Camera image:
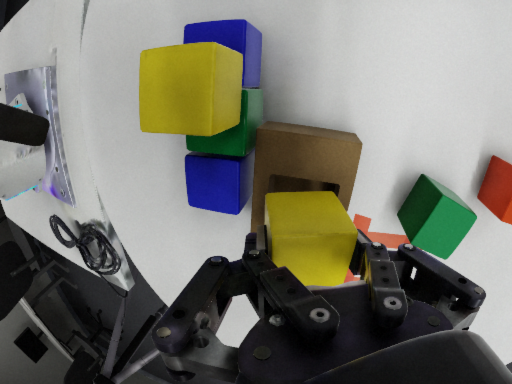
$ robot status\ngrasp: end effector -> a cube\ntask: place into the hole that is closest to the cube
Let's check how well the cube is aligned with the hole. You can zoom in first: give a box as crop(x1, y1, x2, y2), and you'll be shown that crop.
crop(230, 140, 400, 310)
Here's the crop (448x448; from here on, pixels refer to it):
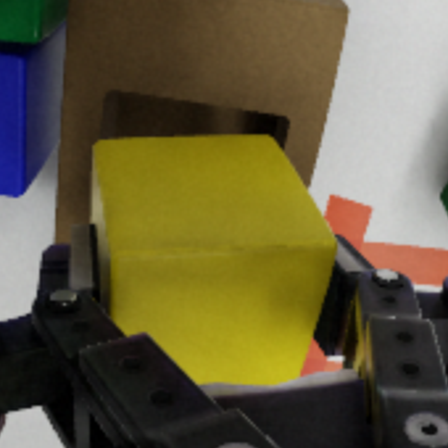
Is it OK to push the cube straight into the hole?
Not yet. Swing the cube's tail end 16° left, pivoting on its leading end. Turn it 4° clockwise, as seen from its tail end. Then guide it straight in.
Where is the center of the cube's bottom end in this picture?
(178, 210)
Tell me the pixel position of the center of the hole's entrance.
(184, 184)
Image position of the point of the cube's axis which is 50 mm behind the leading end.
(211, 336)
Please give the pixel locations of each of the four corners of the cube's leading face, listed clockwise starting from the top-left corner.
(91, 135), (273, 131), (249, 272), (90, 278)
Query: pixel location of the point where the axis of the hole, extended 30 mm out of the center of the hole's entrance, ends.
(173, 237)
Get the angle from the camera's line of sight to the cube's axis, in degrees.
36°
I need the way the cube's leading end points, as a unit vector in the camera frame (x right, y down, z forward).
[-0.01, -0.47, 0.88]
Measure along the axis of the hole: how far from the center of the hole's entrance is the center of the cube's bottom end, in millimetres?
14.4 mm
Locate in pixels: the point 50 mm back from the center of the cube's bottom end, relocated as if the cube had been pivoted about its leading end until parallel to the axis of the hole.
(152, 324)
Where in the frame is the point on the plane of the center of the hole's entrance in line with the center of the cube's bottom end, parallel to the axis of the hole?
(183, 186)
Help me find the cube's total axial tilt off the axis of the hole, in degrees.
16°
